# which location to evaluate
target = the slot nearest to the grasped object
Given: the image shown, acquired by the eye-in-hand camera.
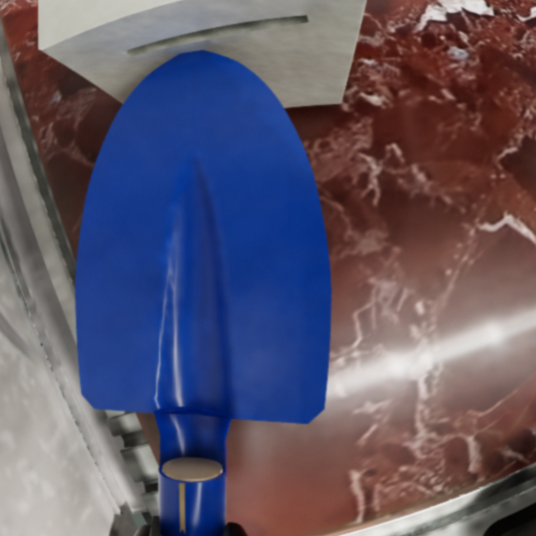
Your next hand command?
Tilt the grasped object's back end 6° to the right and 7° further from the camera, pivoting on its leading end. Shift the grasped object 6.2 mm to the right and 7.7 mm nearer to the camera. Then push it straight in.
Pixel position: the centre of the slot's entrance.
(214, 33)
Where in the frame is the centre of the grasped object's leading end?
(192, 52)
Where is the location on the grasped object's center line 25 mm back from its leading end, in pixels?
(192, 130)
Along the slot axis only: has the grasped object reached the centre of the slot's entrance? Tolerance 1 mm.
yes
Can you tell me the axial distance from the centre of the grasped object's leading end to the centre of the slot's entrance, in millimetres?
0.5
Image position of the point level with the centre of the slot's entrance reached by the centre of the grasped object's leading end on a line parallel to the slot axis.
(192, 51)
